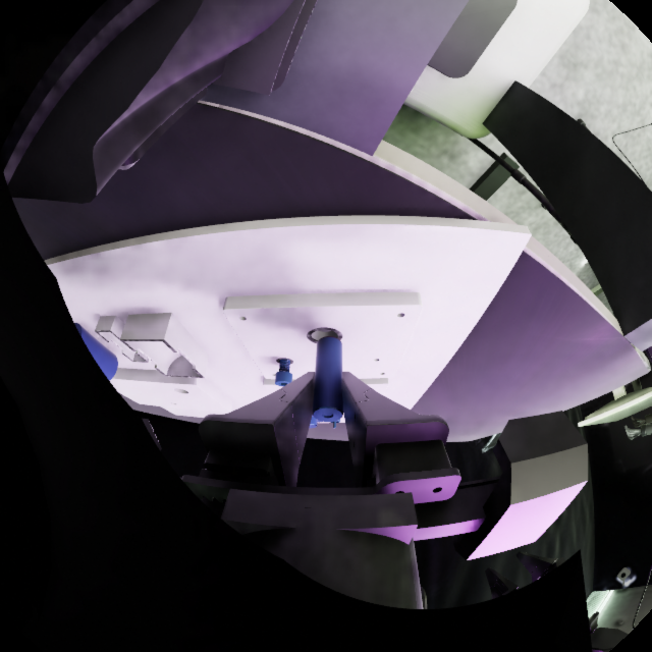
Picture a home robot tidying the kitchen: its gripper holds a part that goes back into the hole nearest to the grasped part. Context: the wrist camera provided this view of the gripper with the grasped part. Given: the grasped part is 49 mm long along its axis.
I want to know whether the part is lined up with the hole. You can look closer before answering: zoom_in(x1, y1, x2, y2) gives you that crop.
zoom_in(270, 300, 400, 430)
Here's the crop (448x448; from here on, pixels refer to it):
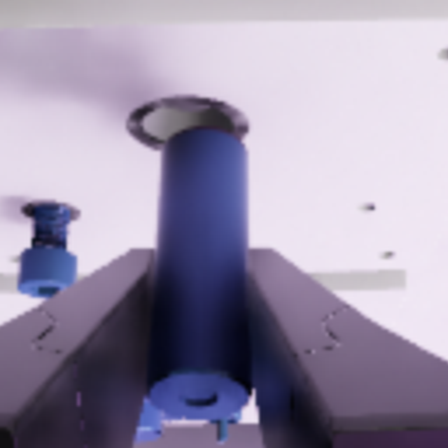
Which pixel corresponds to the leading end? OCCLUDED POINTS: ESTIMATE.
(204, 154)
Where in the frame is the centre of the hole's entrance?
(187, 126)
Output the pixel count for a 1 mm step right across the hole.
5.5
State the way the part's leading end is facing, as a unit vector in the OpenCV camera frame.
[0.03, -0.69, 0.72]
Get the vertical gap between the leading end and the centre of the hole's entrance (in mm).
6 mm
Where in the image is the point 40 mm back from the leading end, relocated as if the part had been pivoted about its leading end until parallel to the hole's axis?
(203, 374)
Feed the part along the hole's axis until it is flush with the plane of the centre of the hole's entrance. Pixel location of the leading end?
(204, 126)
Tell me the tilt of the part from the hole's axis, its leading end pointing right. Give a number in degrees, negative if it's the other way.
1
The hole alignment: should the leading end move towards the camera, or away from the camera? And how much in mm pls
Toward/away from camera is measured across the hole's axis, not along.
0 mm
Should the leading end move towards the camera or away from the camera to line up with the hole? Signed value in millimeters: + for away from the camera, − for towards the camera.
0
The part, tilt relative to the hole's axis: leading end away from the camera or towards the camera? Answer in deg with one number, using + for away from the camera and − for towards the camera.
16
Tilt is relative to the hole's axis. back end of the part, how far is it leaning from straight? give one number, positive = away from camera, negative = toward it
-16°
